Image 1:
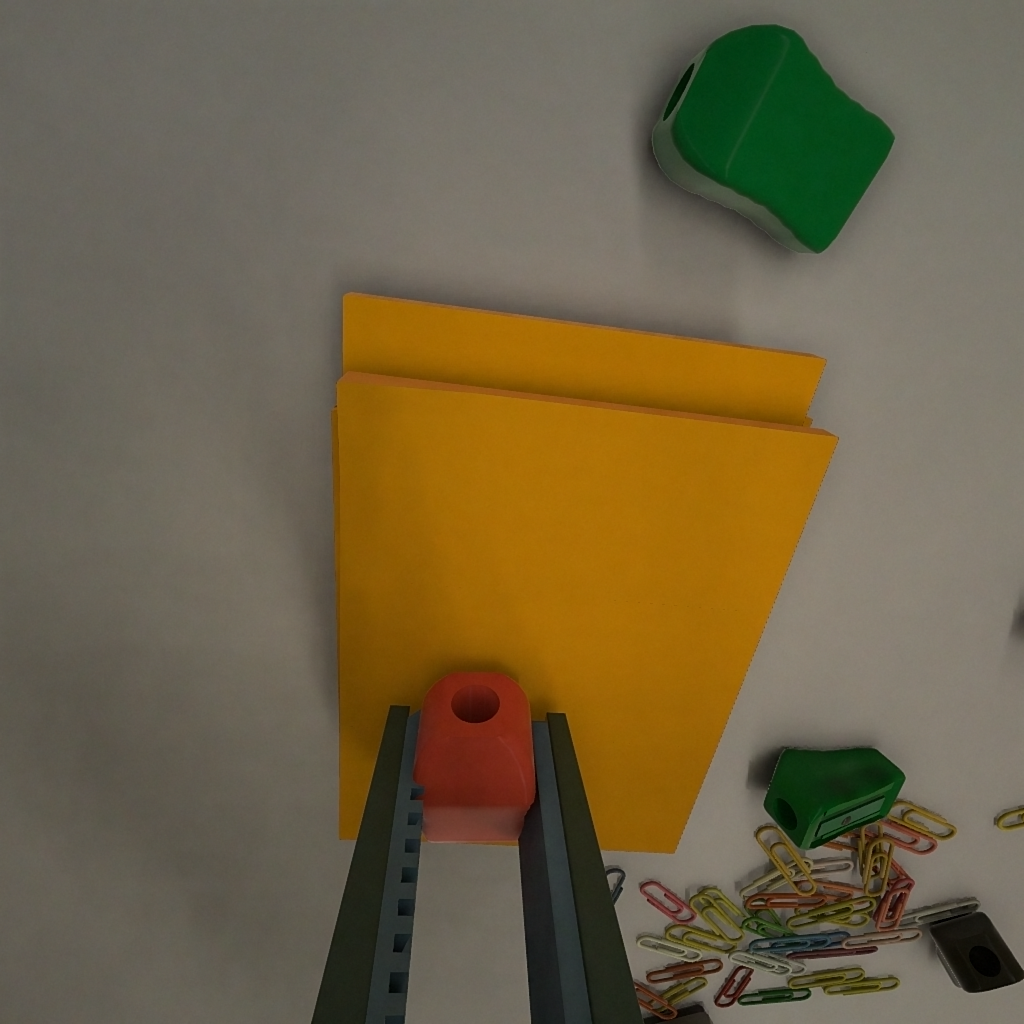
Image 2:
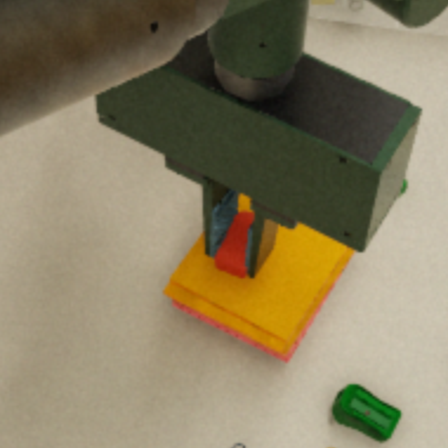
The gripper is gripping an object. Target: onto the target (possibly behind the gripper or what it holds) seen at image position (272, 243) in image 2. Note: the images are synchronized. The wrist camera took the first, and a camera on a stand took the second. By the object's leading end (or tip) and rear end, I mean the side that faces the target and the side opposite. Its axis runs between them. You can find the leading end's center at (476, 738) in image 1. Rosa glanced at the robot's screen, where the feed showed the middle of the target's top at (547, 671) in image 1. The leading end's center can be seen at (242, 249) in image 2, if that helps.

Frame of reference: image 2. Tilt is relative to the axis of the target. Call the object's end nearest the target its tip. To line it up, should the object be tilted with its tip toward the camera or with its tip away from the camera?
Tilt it 4° with its tip toward the camera.

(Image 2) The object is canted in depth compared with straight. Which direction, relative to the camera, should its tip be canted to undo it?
Toward the camera

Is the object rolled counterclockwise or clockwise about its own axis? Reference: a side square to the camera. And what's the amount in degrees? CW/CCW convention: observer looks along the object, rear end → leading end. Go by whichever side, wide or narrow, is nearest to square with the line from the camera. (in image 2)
clockwise, 26°

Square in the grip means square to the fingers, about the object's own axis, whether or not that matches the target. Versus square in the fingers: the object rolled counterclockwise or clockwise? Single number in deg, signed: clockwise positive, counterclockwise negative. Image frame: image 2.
-5

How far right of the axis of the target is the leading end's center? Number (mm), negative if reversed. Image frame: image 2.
-17

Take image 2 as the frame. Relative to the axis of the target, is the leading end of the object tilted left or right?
right

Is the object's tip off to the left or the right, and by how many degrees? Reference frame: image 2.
The right, 2°

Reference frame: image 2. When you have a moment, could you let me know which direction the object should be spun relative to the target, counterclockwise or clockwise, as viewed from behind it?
Clockwise

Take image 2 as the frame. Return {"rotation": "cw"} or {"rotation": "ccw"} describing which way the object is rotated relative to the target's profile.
{"rotation": "ccw"}

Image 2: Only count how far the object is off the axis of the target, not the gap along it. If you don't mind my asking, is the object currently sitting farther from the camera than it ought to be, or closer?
closer

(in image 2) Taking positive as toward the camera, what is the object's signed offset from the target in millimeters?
+7 mm
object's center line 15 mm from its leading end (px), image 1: (473, 814)
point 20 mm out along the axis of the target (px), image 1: (559, 760)
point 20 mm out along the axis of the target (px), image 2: (273, 224)
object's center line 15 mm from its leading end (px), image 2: (241, 236)
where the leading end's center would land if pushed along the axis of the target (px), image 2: (242, 252)
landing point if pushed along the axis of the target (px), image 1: (476, 723)
